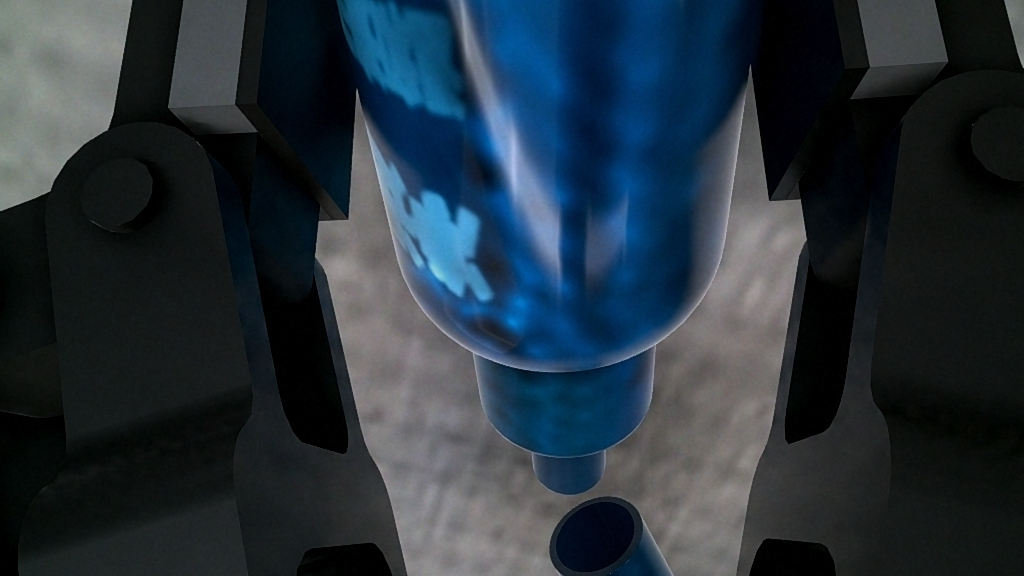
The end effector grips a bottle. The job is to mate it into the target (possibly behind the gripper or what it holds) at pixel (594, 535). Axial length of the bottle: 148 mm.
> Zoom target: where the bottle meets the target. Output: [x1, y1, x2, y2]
[390, 196, 770, 576]
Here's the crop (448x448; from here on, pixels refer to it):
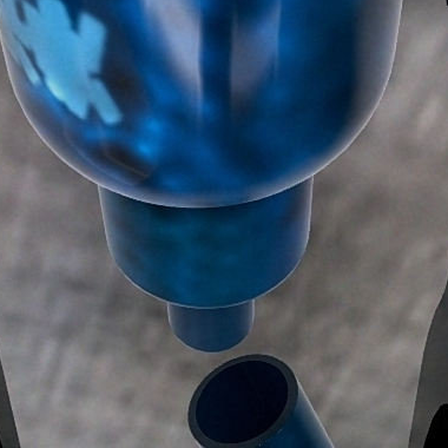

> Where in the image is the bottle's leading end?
[211, 318]

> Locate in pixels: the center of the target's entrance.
[241, 400]

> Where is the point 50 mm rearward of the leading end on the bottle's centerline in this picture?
[198, 50]

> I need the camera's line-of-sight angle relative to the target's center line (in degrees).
44.7°

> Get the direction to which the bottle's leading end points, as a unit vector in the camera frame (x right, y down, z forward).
[0.08, 0.74, 0.67]

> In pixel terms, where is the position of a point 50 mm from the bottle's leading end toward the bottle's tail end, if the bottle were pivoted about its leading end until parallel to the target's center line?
[47, 37]

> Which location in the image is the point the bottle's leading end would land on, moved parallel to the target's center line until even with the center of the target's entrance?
[251, 387]

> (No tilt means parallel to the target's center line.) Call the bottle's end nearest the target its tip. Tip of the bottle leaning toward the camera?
No

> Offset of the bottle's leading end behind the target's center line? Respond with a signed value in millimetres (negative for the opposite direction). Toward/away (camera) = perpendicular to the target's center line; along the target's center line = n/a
1.3

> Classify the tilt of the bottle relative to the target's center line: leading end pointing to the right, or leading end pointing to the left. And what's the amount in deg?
Left, 15.3°

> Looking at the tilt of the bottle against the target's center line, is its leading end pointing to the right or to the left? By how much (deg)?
Left, 15.3°

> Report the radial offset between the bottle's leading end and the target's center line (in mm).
2.7 mm

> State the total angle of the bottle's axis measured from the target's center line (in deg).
24.1°
